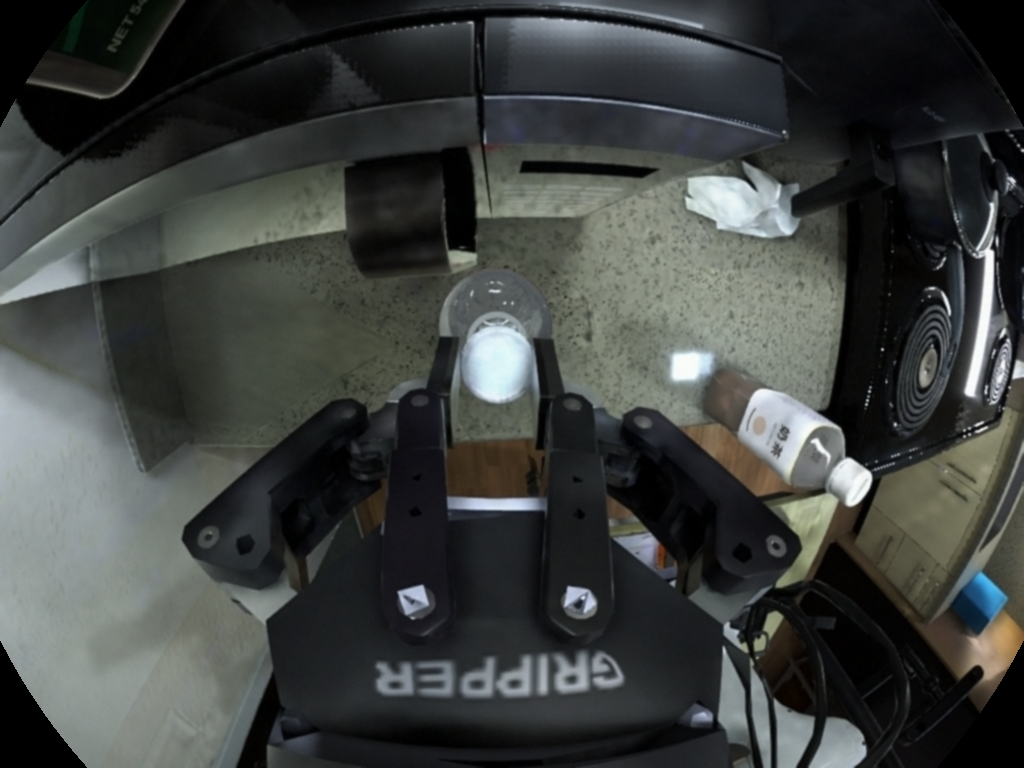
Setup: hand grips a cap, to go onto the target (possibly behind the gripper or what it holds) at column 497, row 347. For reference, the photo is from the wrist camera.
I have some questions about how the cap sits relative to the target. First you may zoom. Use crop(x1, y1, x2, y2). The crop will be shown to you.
crop(430, 280, 570, 420)
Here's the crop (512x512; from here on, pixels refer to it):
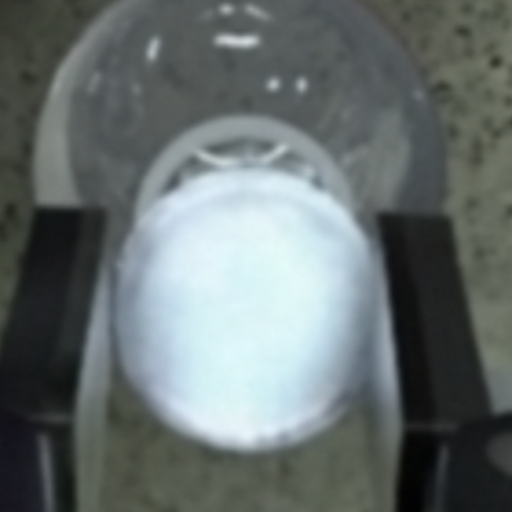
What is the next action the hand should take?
Swing the cap's back end 8° down in the image, pivoting on its leading end. Then push it straight on.
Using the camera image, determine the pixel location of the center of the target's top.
(247, 245)
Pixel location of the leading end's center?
(246, 302)
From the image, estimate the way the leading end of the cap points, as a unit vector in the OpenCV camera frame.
[-0.04, -0.19, 0.98]
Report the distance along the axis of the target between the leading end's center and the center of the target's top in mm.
Unclear from nearly end-on: roughly 18 to 36 mm. A look from the side would settle it.
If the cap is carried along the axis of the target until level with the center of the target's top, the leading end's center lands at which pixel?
(245, 247)
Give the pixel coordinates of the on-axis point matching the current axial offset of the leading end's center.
(248, 300)
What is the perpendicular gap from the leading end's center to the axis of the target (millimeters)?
0.3 mm
